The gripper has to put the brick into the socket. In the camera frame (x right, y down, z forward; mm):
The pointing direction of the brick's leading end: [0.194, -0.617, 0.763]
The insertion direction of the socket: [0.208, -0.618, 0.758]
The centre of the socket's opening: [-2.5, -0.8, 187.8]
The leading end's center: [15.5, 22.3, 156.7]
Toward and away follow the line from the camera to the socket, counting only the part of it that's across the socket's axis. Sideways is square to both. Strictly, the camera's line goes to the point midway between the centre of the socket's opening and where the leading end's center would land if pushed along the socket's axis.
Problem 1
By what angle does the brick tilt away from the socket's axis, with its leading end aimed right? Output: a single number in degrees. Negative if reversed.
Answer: -0.8

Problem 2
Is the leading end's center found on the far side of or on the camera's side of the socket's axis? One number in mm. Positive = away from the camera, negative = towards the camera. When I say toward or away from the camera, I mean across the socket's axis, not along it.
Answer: -6.0

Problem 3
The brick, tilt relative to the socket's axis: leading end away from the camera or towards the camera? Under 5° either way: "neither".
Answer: neither

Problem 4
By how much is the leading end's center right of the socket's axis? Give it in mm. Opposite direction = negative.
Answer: 25.1
